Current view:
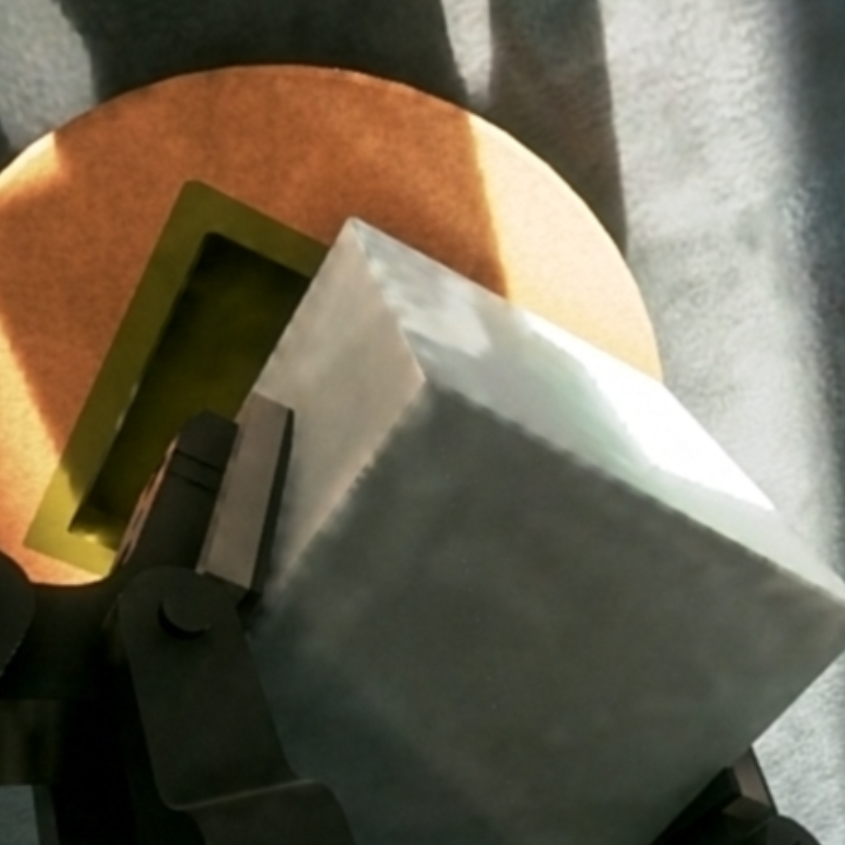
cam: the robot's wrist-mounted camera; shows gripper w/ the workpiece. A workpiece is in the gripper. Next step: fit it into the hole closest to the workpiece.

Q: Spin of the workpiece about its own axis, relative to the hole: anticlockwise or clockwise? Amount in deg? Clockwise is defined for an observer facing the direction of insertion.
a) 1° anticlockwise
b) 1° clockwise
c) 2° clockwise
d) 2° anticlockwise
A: c
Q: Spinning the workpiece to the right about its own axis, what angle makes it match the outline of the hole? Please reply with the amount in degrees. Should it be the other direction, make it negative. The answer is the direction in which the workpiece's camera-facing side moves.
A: -2
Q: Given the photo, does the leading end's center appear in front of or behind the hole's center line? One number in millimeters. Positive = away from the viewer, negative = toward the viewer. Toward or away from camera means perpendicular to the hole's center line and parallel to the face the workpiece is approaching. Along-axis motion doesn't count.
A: -9.2
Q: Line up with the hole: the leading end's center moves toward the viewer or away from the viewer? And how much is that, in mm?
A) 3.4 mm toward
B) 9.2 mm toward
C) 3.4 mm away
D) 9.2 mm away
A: D
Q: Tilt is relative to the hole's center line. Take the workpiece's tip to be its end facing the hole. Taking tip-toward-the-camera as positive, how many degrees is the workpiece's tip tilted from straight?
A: 4 degrees
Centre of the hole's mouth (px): (297, 460)
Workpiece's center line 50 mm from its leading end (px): (451, 625)
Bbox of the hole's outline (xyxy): [66, 226, 533, 653]
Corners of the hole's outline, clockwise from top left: (208, 226), (533, 388), (371, 653), (66, 531)
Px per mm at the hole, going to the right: 4.7
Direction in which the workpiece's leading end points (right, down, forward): [-0.10, -0.40, 0.91]
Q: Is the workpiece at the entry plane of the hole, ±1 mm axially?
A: No
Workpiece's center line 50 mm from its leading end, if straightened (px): (441, 603)
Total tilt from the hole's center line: 5°
